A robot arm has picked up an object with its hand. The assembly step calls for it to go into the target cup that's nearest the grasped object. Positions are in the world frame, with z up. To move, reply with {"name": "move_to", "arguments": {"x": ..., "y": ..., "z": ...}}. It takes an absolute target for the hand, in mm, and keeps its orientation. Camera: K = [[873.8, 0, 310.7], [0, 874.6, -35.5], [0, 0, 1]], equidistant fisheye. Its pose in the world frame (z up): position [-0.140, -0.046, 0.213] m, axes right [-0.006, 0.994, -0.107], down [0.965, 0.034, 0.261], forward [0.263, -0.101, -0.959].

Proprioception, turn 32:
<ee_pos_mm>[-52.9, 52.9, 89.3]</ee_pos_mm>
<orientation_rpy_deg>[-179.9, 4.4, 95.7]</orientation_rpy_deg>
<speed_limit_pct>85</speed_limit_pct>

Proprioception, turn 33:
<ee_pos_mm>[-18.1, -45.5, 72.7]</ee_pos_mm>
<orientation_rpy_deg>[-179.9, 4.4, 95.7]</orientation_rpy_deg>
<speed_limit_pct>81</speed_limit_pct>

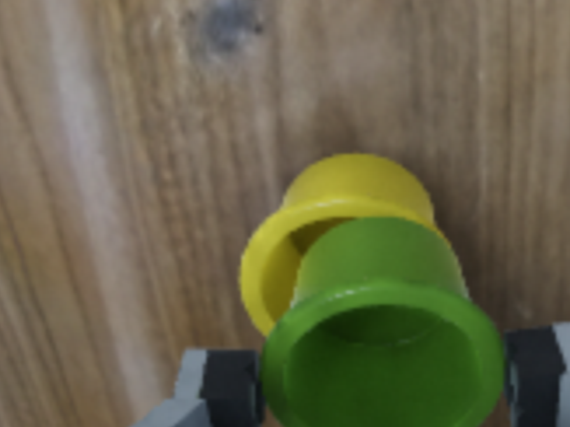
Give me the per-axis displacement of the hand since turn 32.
[34.8, -98.4, -16.6]
